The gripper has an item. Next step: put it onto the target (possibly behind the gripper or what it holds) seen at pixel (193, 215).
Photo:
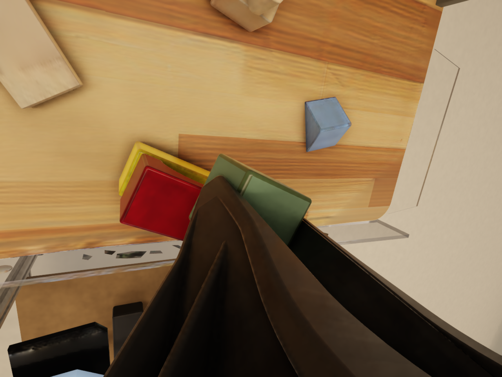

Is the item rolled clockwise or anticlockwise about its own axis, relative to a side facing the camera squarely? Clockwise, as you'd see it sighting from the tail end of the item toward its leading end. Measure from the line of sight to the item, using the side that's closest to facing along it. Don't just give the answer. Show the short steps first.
Across its leading end, its midline runs from [217, 227] to [248, 165]
Square to the camera, that would run from [209, 223] to [255, 171]
So it's rolled about 17° anticlockwise
Answer: Anticlockwise

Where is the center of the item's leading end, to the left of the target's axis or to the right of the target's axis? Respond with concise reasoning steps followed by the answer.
Leading end at [232, 197], target at [193, 215]
Gap along the axis ≈ 23.1 mm
Pushed straight on, it lands at [216, 181]
Its miss has a component of 24.8 px to the right
Scale that way ≈ 1.99 px/mm
Offset = 24.8 / 1.99 = 12.5 mm
Answer: Right

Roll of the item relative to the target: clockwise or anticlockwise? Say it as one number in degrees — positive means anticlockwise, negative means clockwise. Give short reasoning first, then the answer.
Across its leading end, its midline runs from [217, 227] to [248, 165]
Matched to the target, that would run from [217, 227] to [248, 166]
So it's rolled about 0°
Answer: 0

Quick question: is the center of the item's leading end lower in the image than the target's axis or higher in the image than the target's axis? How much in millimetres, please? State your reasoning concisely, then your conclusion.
Leading end at [232, 197], target at [193, 215]
Gap along the axis ≈ 23.1 mm
Pushed straight on, it lands at [216, 181]
Its miss has a component of 30.6 px toward the top of the picture
Scale that way ≈ 1.88 px/mm
Offset = 30.6 / 1.88 = 16.3 mm
Answer: Higher, 16.3 mm
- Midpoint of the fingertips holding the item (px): [245, 195]
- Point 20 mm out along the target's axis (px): [204, 233]
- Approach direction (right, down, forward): [-0.41, -0.30, 0.86]
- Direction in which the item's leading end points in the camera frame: [-0.43, -0.30, 0.85]
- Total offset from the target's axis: 20.5 mm
